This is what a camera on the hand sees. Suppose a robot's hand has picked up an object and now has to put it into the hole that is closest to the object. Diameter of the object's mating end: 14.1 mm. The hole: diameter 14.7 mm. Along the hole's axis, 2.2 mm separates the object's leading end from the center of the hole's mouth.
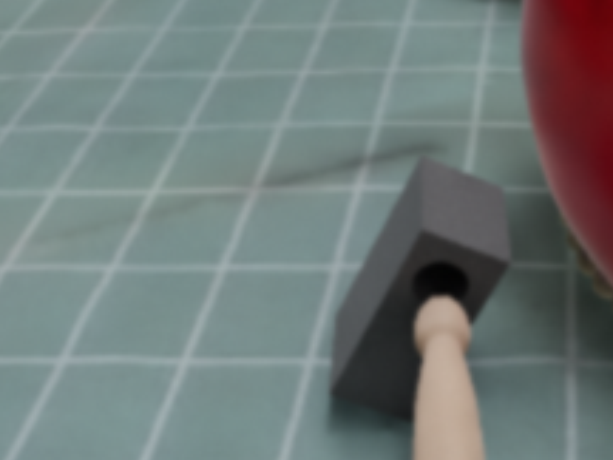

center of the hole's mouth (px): (440, 285)
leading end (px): (440, 305)
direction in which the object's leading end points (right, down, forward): [-0.03, -0.55, 0.83]
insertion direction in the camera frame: [-0.01, -0.57, 0.82]
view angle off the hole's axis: 37°
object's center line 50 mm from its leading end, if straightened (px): (444, 442)
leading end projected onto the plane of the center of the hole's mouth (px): (440, 300)
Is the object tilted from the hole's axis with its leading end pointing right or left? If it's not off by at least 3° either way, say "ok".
ok
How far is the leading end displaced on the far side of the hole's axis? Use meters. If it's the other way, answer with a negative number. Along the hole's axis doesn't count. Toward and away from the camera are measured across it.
+0.005
